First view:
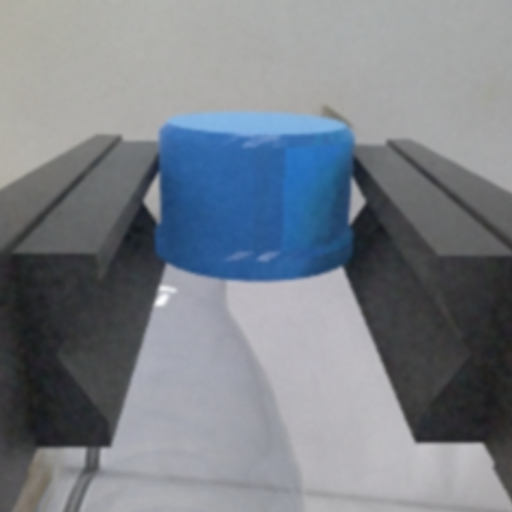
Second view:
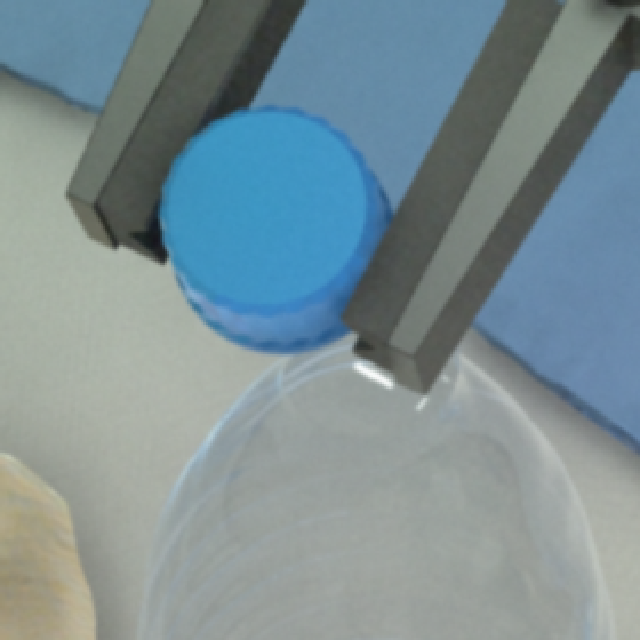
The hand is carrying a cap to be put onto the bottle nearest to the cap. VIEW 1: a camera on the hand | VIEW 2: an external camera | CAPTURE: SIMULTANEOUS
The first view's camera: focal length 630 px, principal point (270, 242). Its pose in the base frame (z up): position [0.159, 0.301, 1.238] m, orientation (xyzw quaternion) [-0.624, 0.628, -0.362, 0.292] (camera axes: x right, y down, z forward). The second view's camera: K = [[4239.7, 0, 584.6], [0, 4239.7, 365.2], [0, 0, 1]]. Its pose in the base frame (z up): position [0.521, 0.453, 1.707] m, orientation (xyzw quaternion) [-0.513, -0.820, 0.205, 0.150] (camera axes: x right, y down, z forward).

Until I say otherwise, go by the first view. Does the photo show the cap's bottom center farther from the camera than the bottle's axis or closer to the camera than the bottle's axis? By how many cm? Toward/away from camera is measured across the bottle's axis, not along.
0.71 cm closer

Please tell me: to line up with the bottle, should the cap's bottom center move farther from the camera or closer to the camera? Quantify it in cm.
0.71 cm farther

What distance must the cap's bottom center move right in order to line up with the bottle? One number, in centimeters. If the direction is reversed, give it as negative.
-1.70

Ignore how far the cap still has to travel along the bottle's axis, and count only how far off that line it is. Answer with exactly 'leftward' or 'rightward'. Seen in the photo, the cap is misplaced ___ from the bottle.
rightward

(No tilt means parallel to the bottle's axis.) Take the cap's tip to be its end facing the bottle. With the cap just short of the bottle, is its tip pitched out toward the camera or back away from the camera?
Out toward the camera

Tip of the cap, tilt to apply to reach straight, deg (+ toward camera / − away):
-17°
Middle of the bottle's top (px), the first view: (156, 259)
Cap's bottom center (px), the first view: (254, 246)
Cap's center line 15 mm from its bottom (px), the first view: (256, 158)
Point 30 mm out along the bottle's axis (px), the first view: (152, 104)
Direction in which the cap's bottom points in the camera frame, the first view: [-0.03, 0.95, 0.31]
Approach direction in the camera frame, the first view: [-0.08, 0.82, 0.57]
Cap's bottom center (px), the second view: (285, 245)
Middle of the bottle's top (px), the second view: (370, 356)
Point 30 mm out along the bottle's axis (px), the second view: (368, 251)
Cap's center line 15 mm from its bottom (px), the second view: (272, 218)
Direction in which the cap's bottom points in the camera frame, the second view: [0.05, 0.23, 0.97]
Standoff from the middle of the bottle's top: 0.85 cm
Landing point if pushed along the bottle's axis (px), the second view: (287, 275)
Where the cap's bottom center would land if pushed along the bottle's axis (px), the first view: (251, 285)

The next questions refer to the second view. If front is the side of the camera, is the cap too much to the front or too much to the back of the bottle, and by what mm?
Too much to the back, 14.3 mm.

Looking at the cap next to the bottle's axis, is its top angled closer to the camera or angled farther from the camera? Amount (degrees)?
16° closer

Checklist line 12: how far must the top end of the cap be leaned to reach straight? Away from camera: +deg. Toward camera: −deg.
16°
